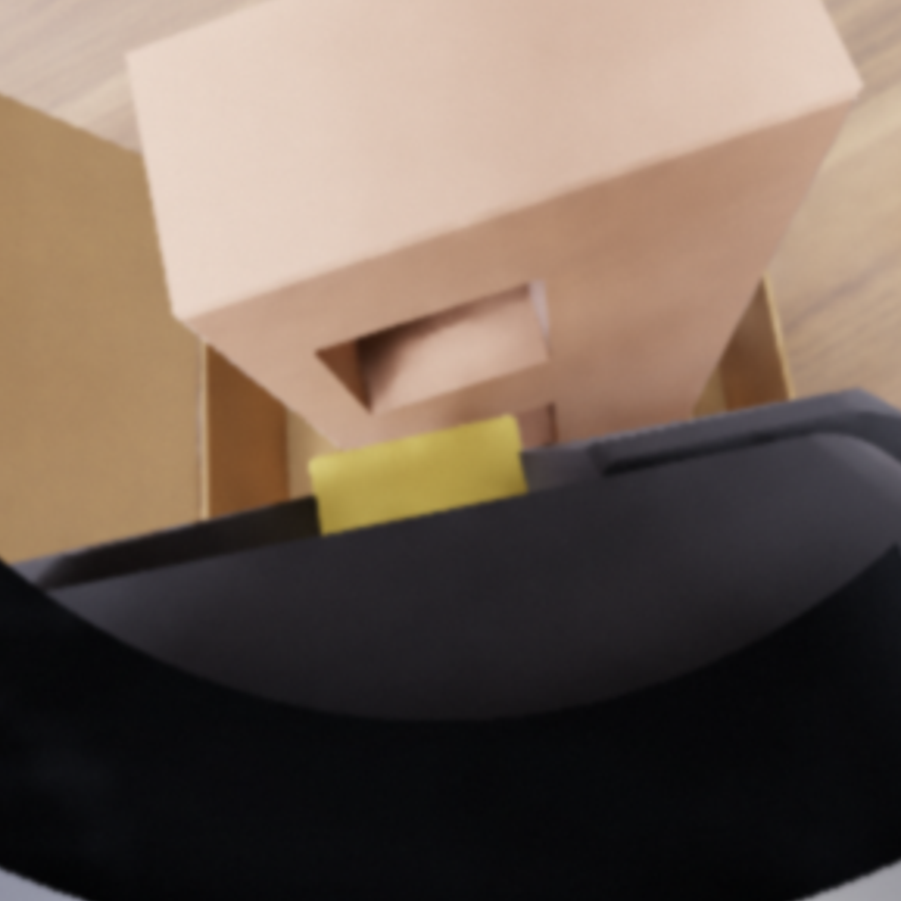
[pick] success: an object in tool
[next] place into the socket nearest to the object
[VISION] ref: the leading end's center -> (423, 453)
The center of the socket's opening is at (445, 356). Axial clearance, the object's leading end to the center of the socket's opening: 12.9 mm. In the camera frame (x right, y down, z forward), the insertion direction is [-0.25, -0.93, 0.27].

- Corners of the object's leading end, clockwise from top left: (306, 457), (514, 412), (517, 450), (351, 485)
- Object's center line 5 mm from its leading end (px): (429, 485)
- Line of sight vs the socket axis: 68 degrees
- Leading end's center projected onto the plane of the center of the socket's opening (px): (402, 378)

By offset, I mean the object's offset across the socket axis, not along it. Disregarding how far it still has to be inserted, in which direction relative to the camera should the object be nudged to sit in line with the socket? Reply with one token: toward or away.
toward

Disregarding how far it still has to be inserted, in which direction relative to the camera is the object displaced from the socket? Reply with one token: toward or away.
away

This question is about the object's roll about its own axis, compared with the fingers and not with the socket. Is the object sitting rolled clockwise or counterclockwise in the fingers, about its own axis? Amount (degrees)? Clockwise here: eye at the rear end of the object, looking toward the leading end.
0 degrees

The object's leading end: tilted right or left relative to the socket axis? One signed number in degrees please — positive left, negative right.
-4

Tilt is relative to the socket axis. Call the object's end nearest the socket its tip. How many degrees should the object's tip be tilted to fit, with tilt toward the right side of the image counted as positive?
-4°

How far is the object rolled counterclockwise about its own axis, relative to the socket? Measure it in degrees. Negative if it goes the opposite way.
-3

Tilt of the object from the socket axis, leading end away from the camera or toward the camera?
Toward

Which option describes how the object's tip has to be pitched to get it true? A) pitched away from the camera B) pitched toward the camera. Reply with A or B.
A
